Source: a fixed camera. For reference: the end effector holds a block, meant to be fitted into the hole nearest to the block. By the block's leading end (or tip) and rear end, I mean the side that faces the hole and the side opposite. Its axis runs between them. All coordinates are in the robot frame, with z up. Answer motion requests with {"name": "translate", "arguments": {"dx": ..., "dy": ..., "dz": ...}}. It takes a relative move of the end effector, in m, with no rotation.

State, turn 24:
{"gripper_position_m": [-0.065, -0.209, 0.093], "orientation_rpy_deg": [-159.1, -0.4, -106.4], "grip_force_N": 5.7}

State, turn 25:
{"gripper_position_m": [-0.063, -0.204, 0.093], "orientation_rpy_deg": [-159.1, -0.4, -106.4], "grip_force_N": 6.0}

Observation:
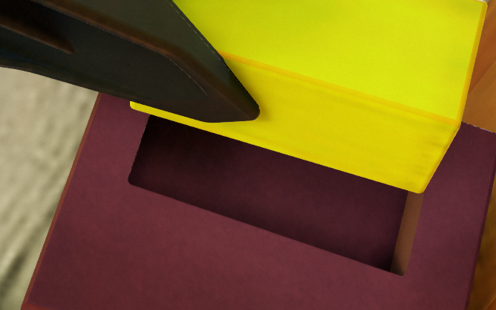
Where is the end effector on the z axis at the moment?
0.093

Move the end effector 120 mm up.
{"name": "translate", "arguments": {"dx": 0.000, "dy": 0.000, "dz": 0.120}}
